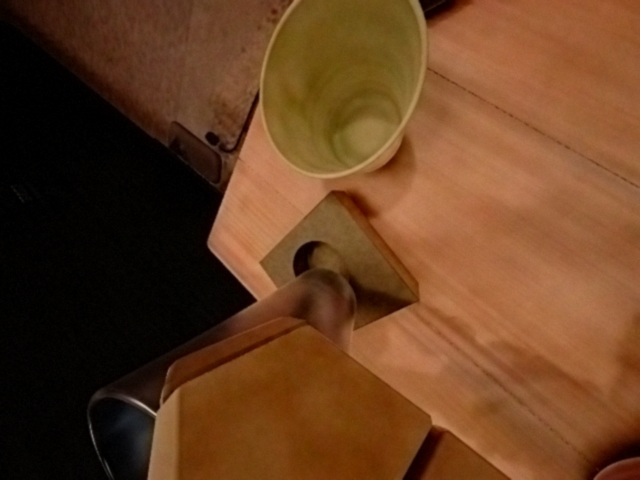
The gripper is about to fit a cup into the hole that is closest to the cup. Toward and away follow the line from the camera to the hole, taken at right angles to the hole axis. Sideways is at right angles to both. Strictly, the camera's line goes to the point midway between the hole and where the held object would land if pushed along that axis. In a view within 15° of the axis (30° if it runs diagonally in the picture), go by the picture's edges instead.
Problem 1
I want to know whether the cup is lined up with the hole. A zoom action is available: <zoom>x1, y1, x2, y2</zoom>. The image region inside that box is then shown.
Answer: <zoom>240, 190, 430, 380</zoom>
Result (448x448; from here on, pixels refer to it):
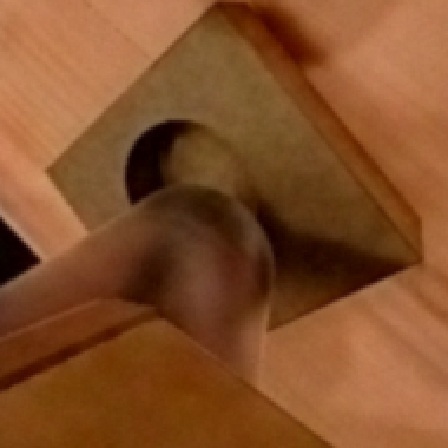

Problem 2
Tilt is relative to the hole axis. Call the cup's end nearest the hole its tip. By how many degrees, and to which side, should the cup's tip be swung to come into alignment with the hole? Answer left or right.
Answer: 3.7 degrees, right

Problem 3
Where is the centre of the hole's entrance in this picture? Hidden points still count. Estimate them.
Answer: [186, 191]

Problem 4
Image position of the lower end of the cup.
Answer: [200, 252]

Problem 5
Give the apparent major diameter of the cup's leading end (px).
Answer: 151

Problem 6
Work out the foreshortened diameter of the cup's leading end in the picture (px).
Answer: 122

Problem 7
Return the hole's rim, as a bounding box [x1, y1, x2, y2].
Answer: [125, 120, 257, 258]

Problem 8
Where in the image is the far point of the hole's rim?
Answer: [147, 232]

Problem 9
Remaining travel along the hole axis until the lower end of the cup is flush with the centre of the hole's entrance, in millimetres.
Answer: 27.1 mm

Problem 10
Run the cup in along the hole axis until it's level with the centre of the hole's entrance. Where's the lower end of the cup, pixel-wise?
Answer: [229, 216]
